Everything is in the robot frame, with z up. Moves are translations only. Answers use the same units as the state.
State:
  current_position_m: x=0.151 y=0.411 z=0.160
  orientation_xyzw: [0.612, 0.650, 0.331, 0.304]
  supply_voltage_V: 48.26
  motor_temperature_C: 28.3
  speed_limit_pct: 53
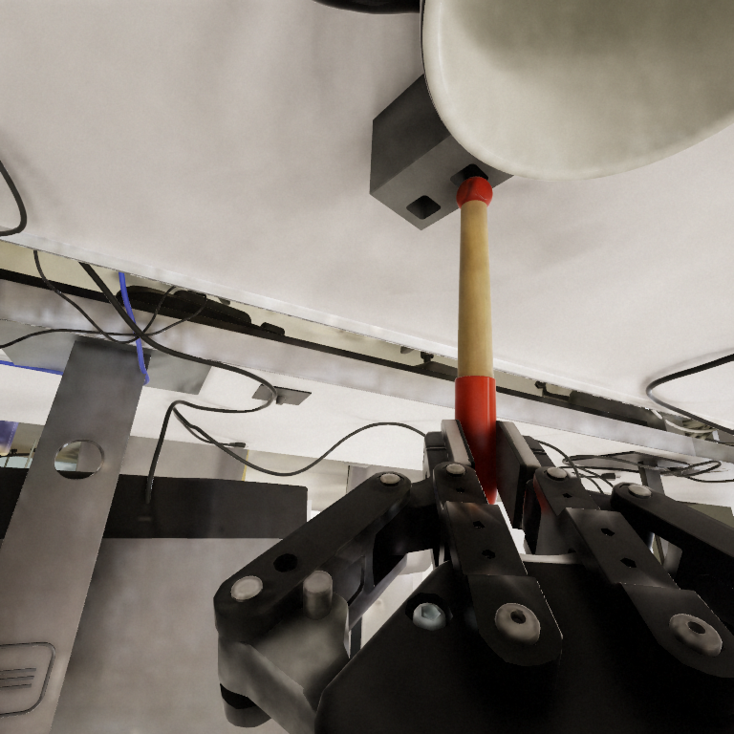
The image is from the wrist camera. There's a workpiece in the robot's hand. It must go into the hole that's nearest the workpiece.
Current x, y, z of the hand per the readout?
x=0.151 y=0.411 z=0.160
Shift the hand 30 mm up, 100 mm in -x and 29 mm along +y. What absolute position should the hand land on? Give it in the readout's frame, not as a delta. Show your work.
Now at x=0.151 y=0.411 z=0.160
Move by x=-0.100 y=0.029 z=0.030
x: 0.151 - 0.100 = 0.051
y: 0.411 + 0.029 = 0.440
z: 0.160 + 0.030 = 0.190
Answer: x=0.051 y=0.440 z=0.190
